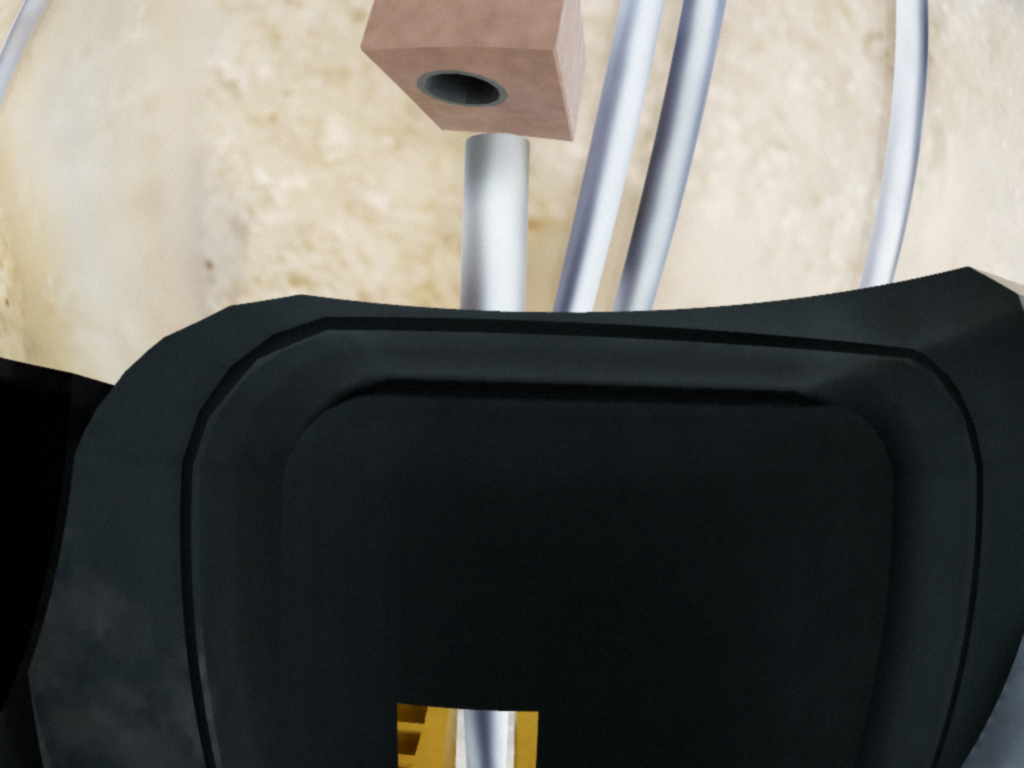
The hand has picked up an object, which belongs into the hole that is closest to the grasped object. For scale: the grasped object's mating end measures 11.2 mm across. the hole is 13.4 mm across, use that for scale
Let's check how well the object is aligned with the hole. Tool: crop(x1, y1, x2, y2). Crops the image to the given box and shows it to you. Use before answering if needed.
crop(350, 60, 650, 360)
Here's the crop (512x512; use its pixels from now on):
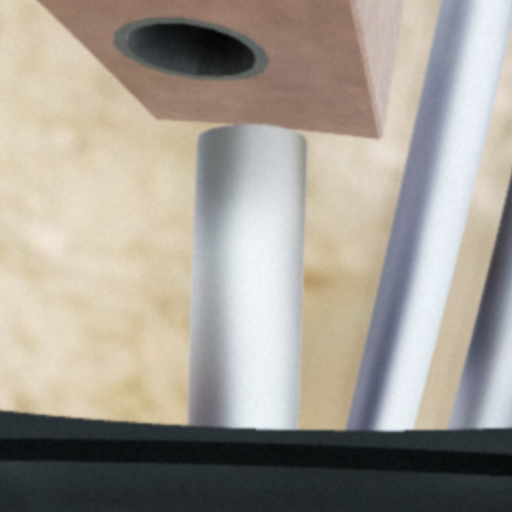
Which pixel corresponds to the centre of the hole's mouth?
(190, 51)
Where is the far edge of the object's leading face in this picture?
(247, 155)
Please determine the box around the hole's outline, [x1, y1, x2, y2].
[126, 23, 256, 75]
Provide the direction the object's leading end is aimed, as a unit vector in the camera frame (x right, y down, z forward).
[0.03, -0.98, -0.20]
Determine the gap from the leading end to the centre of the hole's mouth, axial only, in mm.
8
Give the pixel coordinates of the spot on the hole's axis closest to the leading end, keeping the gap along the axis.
(175, 123)
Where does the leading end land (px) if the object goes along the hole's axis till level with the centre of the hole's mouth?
(266, 69)
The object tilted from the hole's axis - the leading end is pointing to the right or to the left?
left
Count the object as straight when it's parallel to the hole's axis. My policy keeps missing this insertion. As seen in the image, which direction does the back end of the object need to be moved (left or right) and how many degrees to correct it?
Left, 8 degrees
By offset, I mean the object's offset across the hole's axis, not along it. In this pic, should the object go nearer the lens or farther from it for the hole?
Nearer
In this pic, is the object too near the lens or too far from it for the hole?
Too far
